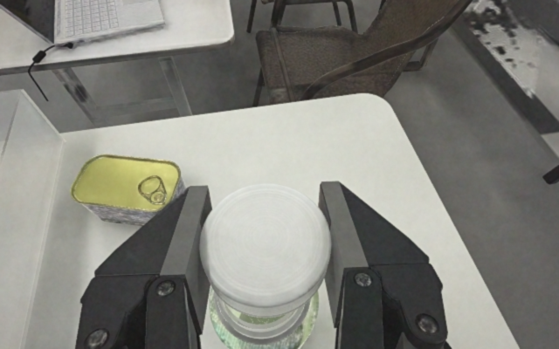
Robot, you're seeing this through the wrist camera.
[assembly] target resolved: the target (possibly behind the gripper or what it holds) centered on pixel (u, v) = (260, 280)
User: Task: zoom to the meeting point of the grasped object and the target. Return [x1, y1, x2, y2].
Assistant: [170, 129, 390, 349]
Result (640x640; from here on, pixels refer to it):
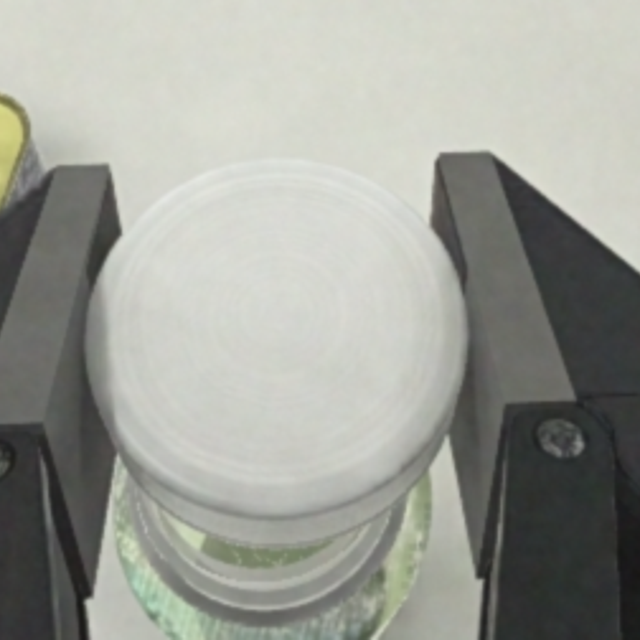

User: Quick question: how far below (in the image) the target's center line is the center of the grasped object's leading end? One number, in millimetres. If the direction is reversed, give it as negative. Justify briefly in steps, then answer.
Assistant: Bottom at [280, 356], target at [263, 440]
Gap along the axis ≈ 28.5 mm
Pushed straight on, it lands at [286, 423]
Its miss has a component of 16.4 px toward the top of the picture
Scale that way ≈ 7.48 px/mm
Offset = 16.4 / 7.48 = 2.2 mm
Answer: -2.2

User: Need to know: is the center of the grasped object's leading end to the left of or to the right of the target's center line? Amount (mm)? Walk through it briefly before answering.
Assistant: Bottom at [280, 356], target at [263, 440]
Gap along the axis ≈ 28.5 mm
Pushed straight on, it lands at [286, 423]
Its miss has a component of 22.8 px to the right
Scale that way ≈ 7.3 px/mm
Offset = 22.8 / 7.3 = 3.1 mm
Answer: 3.1 mm right
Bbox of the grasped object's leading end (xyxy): [102, 204, 457, 549]
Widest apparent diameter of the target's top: 267 px
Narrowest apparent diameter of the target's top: 254 px
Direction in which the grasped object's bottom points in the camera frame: [-0.01, 0.58, 0.81]
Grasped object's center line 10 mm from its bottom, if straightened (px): [277, 325]
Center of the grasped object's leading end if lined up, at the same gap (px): [251, 376]
